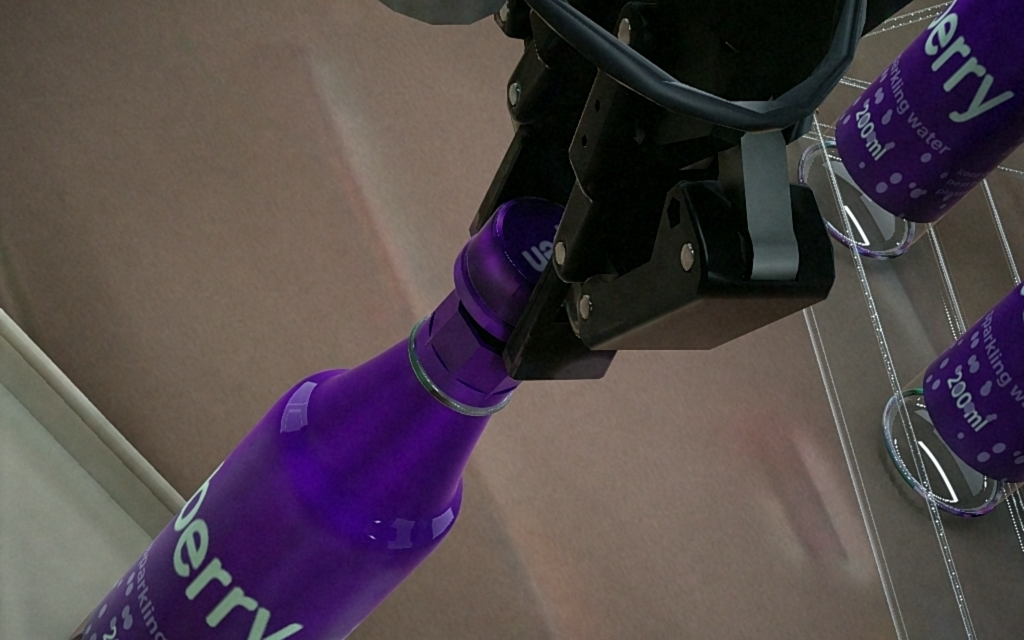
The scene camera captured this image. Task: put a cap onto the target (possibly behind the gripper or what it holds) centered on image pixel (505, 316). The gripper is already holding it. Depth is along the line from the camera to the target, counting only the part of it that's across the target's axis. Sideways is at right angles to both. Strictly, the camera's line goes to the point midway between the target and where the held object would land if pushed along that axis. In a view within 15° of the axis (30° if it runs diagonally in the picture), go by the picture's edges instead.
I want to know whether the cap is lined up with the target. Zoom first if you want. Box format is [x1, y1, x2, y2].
[380, 190, 620, 430]
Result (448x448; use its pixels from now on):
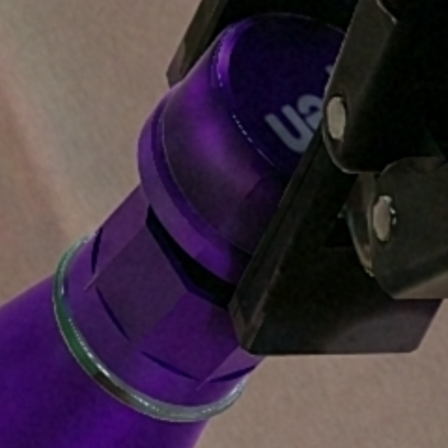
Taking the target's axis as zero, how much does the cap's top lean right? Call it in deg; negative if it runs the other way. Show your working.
Bottom at (250, 194)
10 mm back along its center line: (292, 142)
If it were straight, that would be at (296, 145)
The difference has a component of 4.5 px left
At about 8.87 px/mm, that's 4.5 / 8.87 = 0.5 mm
Its top leans asin(0.5 / 10) = 3° that way, so its bottom points right
So: -3
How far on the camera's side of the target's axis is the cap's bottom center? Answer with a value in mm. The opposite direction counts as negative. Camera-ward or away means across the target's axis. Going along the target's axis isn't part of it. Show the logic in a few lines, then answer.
Bottom at (250, 194), target at (234, 236)
Gap along the axis ≈ 4.0 mm
Pushed straight on, it lands at (232, 213)
Its miss has a component of 15.9 px farther from the camera
Scale that way ≈ 5.76 px/mm
Offset = 15.9 / 5.76 = 2.8 mm
So: -2.8
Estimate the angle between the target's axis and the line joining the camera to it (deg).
49
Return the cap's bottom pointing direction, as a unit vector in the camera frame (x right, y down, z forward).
[-0.48, 0.57, 0.67]
